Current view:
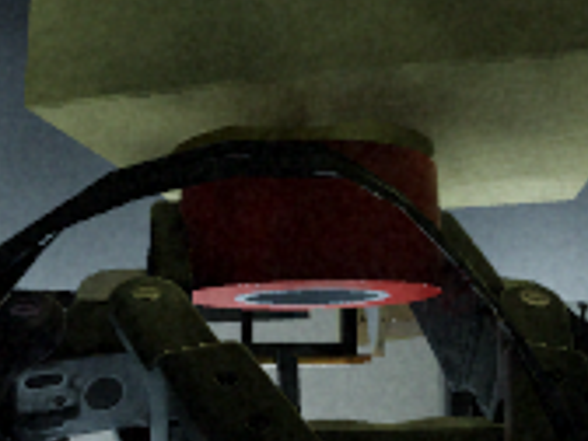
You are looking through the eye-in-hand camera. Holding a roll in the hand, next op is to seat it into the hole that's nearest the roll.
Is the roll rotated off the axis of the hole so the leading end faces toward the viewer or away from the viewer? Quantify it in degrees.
Away, 1°

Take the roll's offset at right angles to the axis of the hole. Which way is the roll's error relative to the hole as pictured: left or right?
Right

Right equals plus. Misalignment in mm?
1.2 mm

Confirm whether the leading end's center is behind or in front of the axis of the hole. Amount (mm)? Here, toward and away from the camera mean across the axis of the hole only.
Can't tell exactly from this view: probably between 4.0 mm in front and 7.0 mm behind. A closer look or another angle would help.

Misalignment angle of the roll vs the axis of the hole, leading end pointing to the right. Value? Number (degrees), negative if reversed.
0
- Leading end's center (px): (308, 175)
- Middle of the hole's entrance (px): (302, 158)
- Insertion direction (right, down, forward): [0.01, -0.98, 0.21]
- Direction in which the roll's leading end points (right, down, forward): [0.01, -0.98, 0.21]
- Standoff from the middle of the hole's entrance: 2.7 mm
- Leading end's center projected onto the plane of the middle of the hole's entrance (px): (308, 162)
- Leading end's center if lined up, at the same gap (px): (302, 172)
